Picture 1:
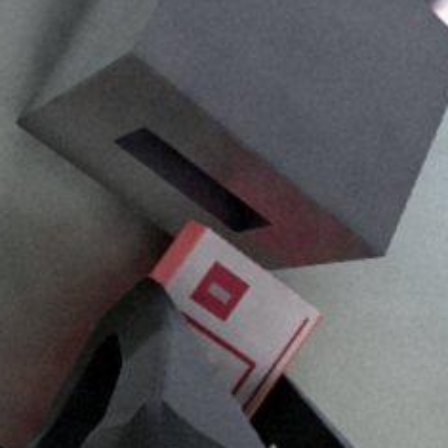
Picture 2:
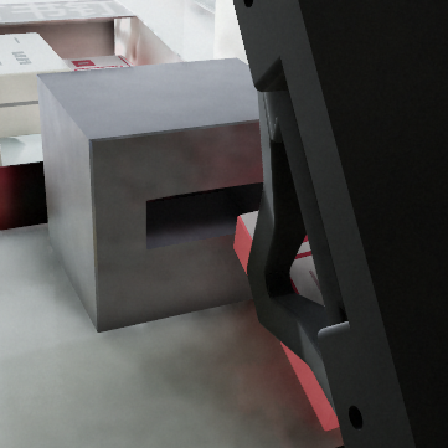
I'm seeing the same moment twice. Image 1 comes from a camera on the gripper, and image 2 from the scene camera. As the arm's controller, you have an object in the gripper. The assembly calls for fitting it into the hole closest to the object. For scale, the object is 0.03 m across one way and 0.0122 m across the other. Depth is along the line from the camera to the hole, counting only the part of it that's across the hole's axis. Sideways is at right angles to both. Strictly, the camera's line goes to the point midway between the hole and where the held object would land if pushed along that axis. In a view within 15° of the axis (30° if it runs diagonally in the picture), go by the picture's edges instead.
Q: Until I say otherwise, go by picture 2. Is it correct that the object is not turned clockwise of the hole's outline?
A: Yes

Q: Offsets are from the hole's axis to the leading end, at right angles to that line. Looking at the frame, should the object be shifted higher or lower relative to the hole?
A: Lower

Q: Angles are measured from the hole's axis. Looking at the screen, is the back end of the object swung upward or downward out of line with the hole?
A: downward

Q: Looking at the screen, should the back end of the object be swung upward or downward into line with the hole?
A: upward

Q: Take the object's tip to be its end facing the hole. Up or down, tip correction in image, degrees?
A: Down 14°

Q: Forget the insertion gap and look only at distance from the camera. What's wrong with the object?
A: Too far from the camera.

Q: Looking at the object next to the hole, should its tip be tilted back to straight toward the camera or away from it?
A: Its tip should be tilted back away from the camera.

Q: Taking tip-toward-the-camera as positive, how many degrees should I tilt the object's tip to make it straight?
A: -14 degrees

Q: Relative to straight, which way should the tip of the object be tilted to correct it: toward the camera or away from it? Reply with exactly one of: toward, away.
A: away
